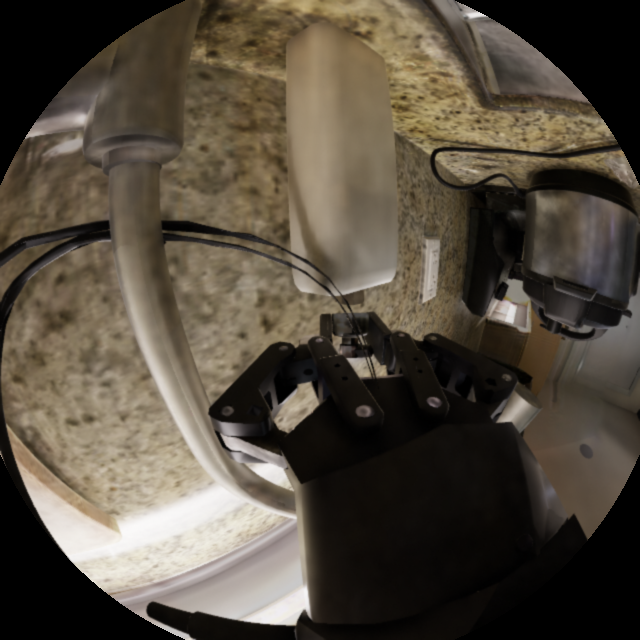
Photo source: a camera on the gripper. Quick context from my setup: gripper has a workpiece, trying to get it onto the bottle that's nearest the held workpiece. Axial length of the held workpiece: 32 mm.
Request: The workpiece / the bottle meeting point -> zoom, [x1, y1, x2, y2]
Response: [300, 280, 400, 380]
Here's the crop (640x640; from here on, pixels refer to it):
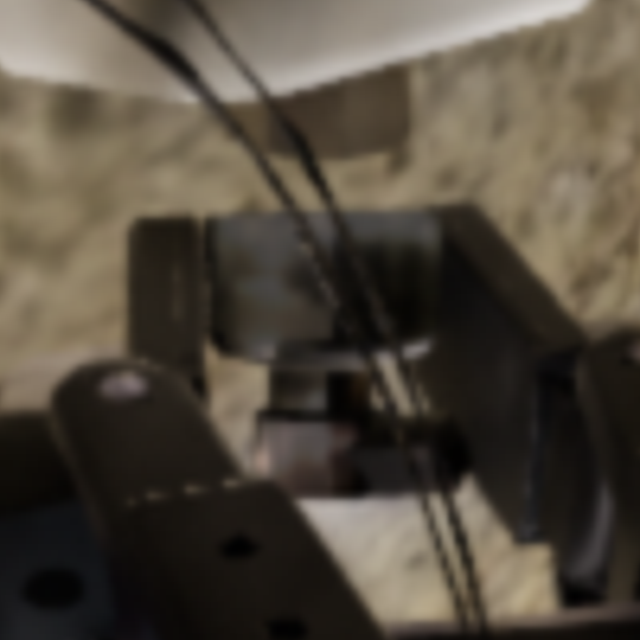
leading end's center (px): x=321, y=206
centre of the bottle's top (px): x=319, y=131
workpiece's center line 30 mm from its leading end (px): x=318, y=485
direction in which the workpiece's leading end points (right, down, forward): [0.00, -1.00, -0.06]
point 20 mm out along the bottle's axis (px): x=316, y=307
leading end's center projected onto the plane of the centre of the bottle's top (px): x=322, y=132

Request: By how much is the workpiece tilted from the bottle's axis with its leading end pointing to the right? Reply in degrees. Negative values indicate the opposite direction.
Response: -1

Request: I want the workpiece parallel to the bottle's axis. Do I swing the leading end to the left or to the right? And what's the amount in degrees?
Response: right, 1 deg

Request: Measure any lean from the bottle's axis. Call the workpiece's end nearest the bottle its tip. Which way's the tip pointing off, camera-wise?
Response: Away from the camera.

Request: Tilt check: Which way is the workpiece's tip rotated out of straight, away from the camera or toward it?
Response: The tip is rotated 18° away from the camera.

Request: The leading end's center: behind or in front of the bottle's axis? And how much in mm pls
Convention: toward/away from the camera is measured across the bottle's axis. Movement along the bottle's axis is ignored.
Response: Can't tell exactly from this view: somewhere between 8.0 mm in front and 2.0 mm behind. A closer look or another angle would help.

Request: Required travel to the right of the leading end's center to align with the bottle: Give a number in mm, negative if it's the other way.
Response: -0.3
